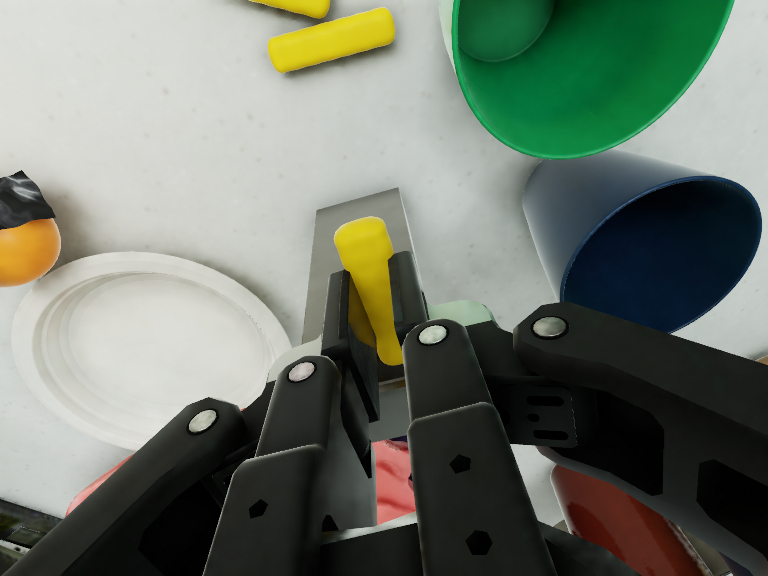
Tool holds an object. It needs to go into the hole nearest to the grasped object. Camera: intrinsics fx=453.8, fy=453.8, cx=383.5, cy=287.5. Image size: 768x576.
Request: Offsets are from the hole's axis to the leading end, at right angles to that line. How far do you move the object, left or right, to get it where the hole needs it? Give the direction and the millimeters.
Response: 5 mm left

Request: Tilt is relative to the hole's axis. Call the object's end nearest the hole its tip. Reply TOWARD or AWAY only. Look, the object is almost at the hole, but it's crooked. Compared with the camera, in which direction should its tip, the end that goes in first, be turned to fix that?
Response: AWAY
